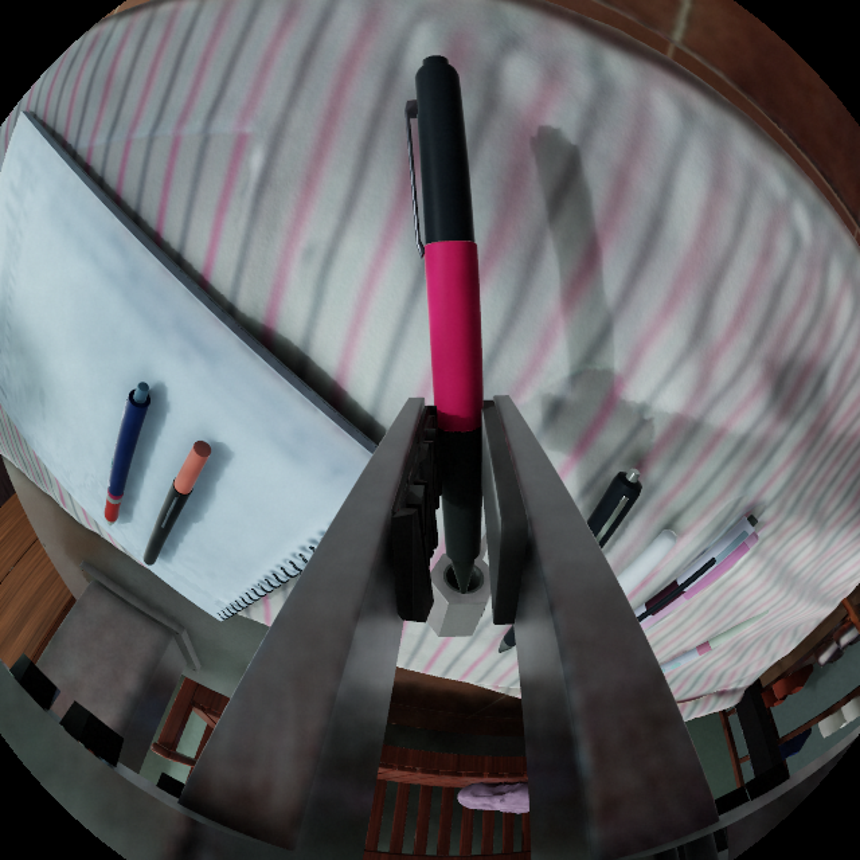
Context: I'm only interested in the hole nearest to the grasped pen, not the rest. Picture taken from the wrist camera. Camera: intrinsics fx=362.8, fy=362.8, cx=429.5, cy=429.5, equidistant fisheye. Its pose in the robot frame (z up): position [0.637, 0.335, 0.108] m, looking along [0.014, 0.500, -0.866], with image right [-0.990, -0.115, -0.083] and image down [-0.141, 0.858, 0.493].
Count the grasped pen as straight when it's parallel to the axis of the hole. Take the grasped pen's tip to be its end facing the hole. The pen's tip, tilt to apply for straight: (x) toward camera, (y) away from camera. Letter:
y

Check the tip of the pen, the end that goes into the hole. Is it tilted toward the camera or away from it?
Toward the camera

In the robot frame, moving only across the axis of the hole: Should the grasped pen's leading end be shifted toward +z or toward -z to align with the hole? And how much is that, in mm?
-z, 7.2 mm

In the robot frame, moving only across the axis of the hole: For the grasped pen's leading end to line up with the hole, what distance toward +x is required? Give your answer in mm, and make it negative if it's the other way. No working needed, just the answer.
-0.3

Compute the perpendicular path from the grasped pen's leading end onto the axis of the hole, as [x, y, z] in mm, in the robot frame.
[-0.3, 0.0, -7.2]

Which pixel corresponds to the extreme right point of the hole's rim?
[481, 581]

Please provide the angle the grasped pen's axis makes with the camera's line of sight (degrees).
43°

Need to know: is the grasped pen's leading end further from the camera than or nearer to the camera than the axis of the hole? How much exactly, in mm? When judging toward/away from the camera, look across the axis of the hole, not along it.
nearer, 7.1 mm

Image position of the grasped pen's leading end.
[463, 591]

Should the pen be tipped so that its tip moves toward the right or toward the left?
Its tip should move toward the left.

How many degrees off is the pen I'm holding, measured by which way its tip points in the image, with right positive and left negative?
12°

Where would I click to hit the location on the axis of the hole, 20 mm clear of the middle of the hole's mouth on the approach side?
[476, 534]

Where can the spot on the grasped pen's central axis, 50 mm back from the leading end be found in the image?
[459, 434]

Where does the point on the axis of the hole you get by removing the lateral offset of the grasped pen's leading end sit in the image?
[465, 573]

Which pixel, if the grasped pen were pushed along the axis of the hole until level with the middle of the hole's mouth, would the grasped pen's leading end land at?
[462, 595]

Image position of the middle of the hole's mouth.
[463, 576]

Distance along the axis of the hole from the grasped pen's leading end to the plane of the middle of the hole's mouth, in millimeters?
2.1 mm

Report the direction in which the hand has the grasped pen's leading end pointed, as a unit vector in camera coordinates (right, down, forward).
[0.06, 0.93, 0.36]
